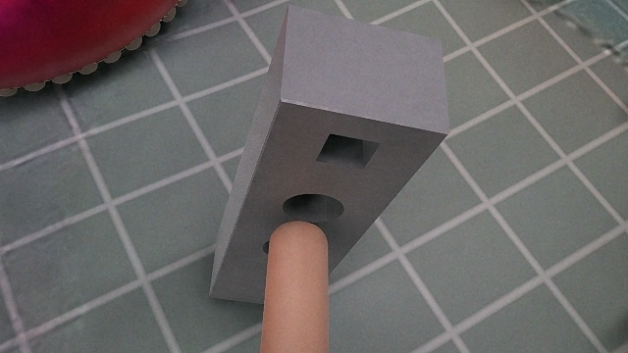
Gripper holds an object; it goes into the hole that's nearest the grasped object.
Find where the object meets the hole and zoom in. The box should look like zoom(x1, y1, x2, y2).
zoom(180, 113, 420, 353)
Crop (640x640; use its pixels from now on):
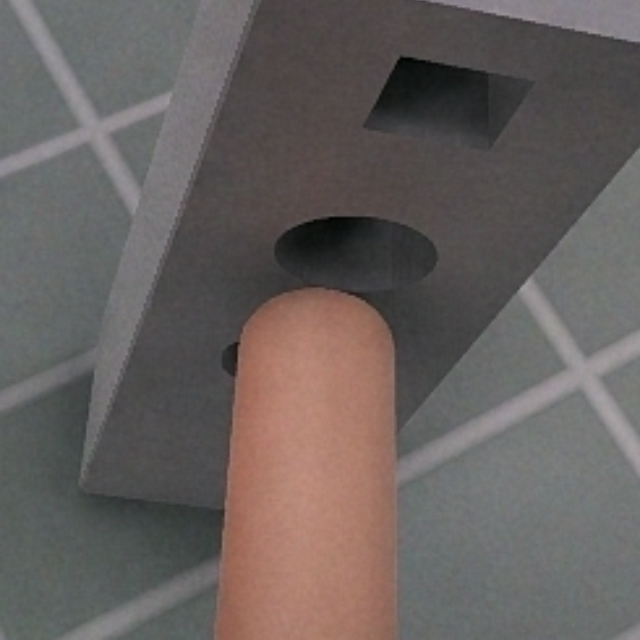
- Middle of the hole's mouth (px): x=355, y=255
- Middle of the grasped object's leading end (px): x=317, y=324
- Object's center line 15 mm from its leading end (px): x=313, y=442
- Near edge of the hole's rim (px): x=358, y=216
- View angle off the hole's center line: 63 degrees
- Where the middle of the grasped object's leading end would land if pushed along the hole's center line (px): x=320, y=288
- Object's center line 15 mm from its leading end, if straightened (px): x=309, y=464
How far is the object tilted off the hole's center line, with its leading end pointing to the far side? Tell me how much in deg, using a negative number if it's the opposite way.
17
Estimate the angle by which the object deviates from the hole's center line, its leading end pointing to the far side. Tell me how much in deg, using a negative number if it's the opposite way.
17
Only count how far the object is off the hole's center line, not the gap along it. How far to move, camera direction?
8.0 mm toward the camera.
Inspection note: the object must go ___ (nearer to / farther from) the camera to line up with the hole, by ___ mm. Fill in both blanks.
Nearer to, 8.0 mm
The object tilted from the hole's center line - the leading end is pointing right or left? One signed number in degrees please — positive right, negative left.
-1
